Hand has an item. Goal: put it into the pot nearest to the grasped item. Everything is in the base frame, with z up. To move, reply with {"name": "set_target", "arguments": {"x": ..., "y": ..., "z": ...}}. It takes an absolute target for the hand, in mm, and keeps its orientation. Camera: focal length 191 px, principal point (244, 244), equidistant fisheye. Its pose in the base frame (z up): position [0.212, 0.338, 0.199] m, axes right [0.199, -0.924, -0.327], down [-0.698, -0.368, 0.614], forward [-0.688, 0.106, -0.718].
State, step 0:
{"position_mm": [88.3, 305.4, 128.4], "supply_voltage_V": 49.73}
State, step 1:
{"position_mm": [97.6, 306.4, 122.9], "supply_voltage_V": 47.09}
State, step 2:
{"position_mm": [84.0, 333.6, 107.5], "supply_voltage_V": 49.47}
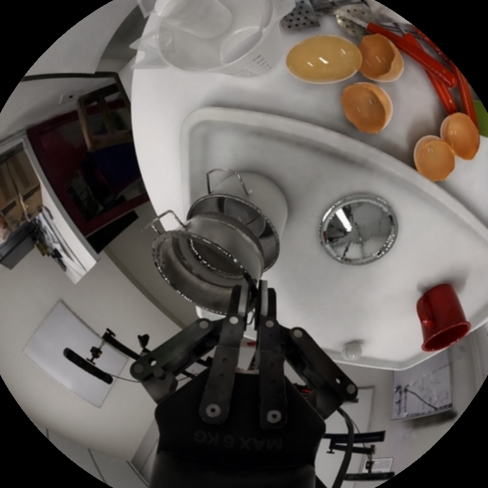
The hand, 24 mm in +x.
{"name": "set_target", "arguments": {"x": 108.0, "y": 333.6, "z": 107.5}}
